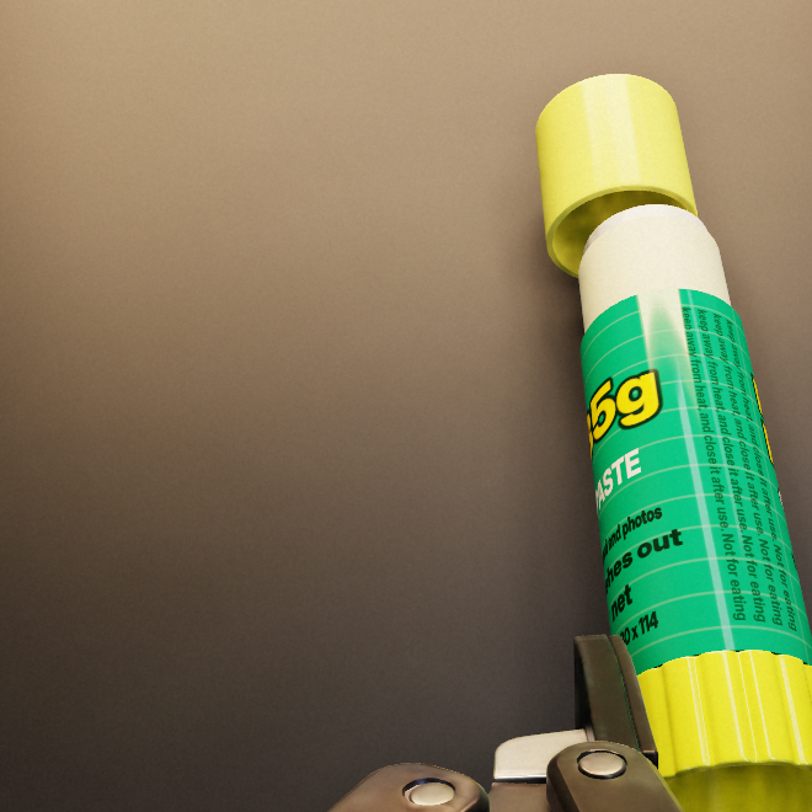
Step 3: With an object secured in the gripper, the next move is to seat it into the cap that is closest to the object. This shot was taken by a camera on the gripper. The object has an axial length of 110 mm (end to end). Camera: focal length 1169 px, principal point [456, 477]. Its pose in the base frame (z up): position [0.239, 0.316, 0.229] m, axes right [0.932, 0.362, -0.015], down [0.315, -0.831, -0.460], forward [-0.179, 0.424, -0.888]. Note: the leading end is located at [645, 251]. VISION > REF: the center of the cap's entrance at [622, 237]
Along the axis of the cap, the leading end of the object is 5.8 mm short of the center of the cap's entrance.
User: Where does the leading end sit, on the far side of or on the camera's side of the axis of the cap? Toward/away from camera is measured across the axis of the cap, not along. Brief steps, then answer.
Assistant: Leading end at [645, 251], cap at [622, 237]
Gap along the axis ≈ 5.8 mm
Pushed straight in, it lands at [642, 228]
Its miss has a component of 5.6 px towards the camera
Scale that way ≈ 3.17 px/mm
Offset = 5.6 / 3.17 = 1.8 mm
So: Camera's side

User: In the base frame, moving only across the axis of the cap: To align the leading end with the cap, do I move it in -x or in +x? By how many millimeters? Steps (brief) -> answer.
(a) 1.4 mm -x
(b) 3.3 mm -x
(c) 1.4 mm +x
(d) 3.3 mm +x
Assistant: Move right ≈ -4.1 mm, along [0.89, 0.40, 0.21]
Move away from the camera ≈ 1.8 mm, along [0.19, 0.09, -0.98]
x: -4.1 × 0.89 + 1.8 × 0.19 = -3.3 mm
So: b

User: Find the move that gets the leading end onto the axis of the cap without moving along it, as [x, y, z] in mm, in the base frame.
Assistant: [-3.3, -1.5, -2.6]

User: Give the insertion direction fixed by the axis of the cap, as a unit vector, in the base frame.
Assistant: [-0.41, 0.91, 0.00]

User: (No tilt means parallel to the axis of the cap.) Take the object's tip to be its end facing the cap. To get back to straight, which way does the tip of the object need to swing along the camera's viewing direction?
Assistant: Toward the camera

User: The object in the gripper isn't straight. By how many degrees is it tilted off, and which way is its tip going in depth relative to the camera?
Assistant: 9°, tip away from the camera

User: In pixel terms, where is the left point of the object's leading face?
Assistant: [582, 263]

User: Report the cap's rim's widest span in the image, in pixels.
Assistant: 142

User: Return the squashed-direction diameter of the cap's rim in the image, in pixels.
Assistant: 86

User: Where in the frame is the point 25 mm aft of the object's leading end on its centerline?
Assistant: [661, 347]

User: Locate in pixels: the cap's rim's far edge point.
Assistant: [629, 278]

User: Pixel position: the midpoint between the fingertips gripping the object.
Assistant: [722, 702]

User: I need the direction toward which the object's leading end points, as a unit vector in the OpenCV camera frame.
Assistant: [-0.02, -0.81, 0.58]

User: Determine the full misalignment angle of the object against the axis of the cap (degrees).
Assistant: 9
